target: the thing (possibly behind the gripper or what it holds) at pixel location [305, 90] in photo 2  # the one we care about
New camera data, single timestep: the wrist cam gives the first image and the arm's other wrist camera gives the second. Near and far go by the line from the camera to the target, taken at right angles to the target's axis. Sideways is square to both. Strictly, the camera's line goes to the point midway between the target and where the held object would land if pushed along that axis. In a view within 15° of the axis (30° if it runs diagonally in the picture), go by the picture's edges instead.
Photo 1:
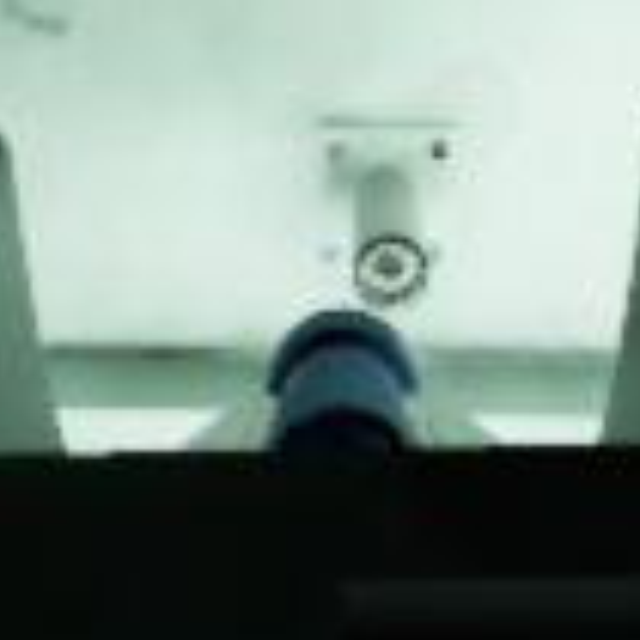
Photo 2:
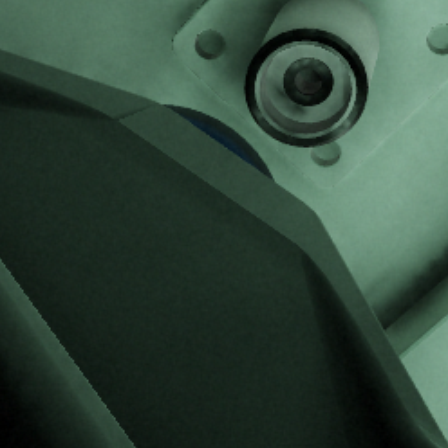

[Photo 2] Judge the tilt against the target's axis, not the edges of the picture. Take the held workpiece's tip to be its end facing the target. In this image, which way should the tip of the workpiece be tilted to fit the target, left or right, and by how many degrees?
Left, 4.8 degrees
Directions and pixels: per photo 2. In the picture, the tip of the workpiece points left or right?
right
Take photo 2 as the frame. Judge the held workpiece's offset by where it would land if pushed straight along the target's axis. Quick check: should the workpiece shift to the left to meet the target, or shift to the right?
It should shift to the right.
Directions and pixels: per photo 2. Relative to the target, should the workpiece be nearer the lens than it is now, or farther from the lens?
Nearer
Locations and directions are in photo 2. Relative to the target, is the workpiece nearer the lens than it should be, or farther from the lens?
Farther
